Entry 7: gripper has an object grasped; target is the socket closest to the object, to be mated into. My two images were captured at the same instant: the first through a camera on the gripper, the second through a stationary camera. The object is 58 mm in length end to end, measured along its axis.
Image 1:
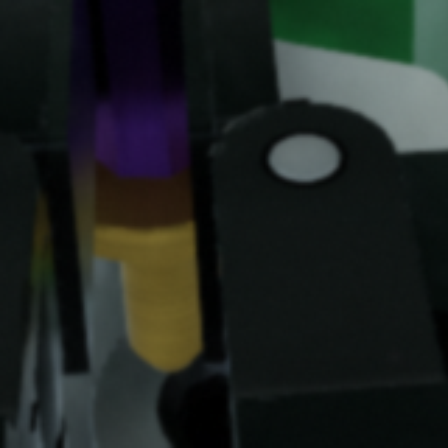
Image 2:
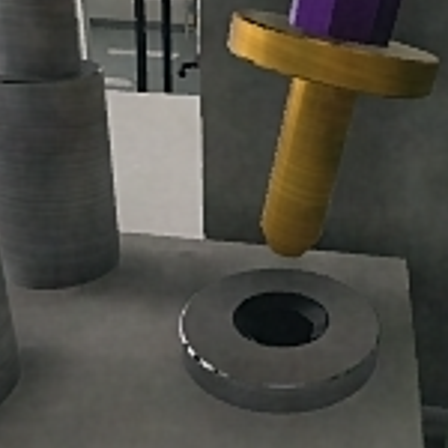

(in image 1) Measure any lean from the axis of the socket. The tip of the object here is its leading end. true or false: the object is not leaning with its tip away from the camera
true

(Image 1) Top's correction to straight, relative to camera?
10° toward the camera.

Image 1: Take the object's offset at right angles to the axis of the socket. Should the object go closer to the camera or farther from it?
Closer

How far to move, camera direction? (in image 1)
2 mm toward the camera.

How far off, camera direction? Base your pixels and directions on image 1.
2 mm too far from the camera.

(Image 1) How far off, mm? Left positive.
4 mm

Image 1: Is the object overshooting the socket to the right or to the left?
left
